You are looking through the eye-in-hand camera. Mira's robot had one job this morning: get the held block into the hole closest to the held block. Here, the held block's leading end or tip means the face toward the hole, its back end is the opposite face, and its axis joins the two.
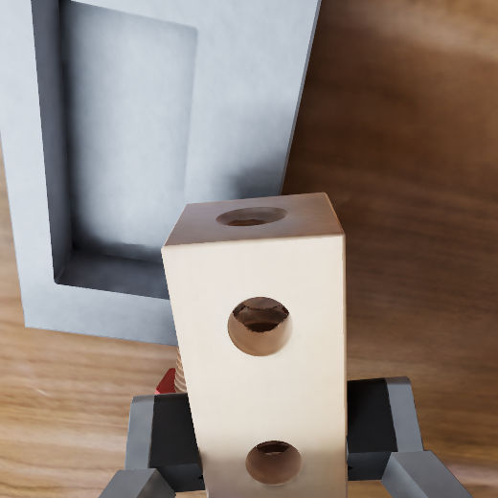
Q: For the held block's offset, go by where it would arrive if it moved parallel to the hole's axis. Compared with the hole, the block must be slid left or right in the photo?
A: Left
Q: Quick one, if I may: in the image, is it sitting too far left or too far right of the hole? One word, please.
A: right
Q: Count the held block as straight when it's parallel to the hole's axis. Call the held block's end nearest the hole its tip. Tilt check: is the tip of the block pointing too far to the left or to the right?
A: right
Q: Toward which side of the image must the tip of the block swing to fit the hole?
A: Left
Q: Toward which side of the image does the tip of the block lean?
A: Right
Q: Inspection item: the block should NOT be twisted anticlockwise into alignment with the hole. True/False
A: True
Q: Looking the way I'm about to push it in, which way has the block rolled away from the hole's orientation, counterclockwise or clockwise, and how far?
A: Counterclockwise, 15°.
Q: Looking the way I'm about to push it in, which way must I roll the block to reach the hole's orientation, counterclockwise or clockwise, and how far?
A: Clockwise, 15°.
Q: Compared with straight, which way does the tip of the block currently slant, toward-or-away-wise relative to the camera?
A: Away from the camera
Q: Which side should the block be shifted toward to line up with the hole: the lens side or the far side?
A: the lens side
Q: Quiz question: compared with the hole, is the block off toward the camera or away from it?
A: Away from it
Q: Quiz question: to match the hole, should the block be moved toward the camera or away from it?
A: Toward it
